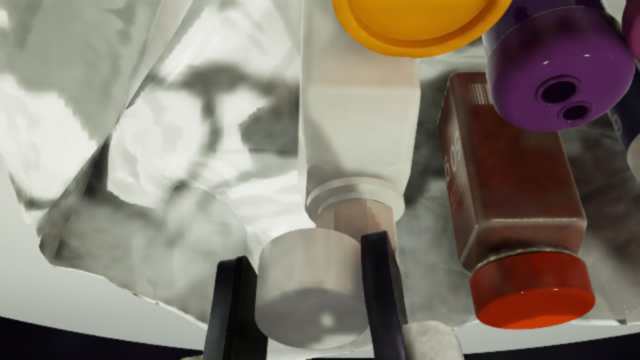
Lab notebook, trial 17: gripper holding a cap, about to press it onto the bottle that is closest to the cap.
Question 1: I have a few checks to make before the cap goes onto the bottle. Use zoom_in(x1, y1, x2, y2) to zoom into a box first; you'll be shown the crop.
zoom_in(210, 70, 500, 360)
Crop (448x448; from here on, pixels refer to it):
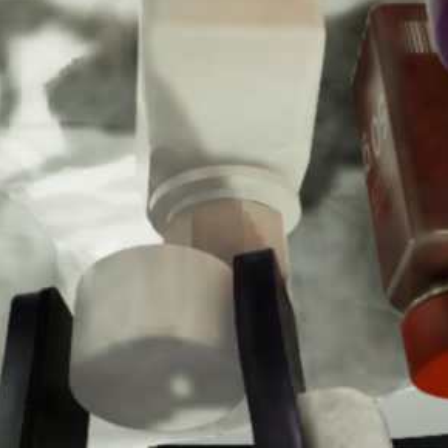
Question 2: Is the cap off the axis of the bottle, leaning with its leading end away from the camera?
yes
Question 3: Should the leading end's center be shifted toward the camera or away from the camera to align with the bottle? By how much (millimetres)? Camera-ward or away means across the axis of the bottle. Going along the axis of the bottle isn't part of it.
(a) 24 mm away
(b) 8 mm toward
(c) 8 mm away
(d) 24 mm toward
c
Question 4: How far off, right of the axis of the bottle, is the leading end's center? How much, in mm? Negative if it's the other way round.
-13
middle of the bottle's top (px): [228, 297]
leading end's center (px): [159, 299]
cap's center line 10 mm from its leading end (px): [159, 347]
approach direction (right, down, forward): [0.00, -0.83, 0.55]
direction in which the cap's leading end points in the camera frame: [0.00, -0.69, 0.72]
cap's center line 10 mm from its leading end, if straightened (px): [159, 353]
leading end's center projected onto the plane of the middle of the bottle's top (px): [160, 279]
